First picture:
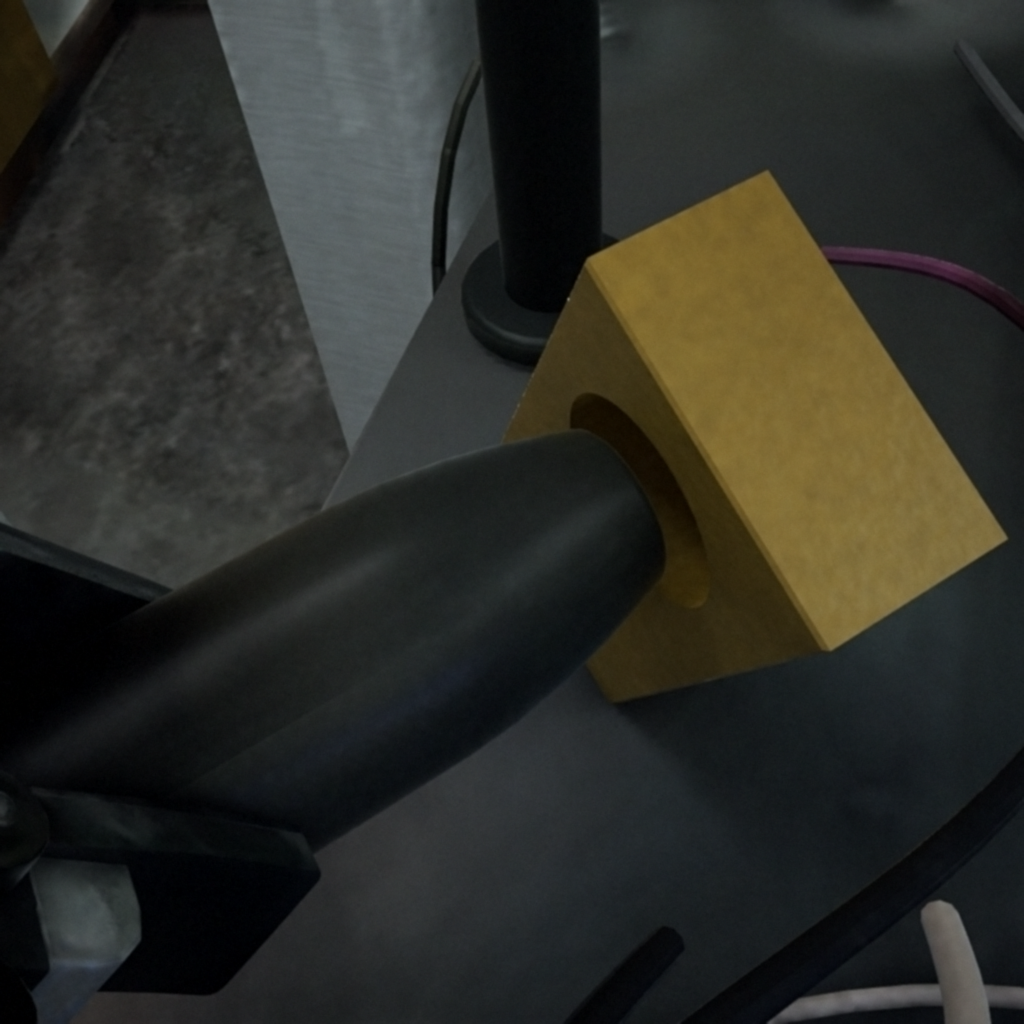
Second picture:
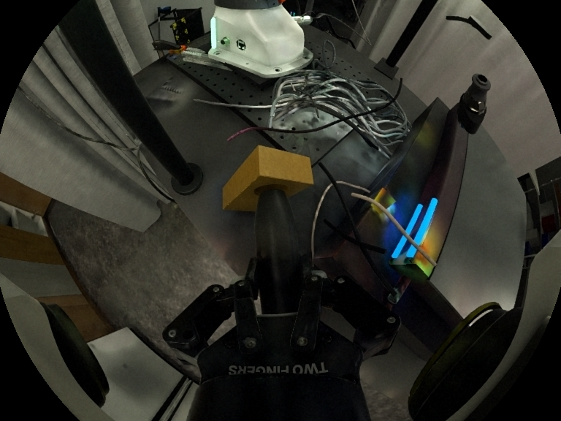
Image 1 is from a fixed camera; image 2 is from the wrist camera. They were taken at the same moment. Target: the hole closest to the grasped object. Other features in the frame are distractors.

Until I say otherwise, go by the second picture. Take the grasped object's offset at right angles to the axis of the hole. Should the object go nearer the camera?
No
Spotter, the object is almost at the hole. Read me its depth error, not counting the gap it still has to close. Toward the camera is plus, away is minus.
+2.5 mm
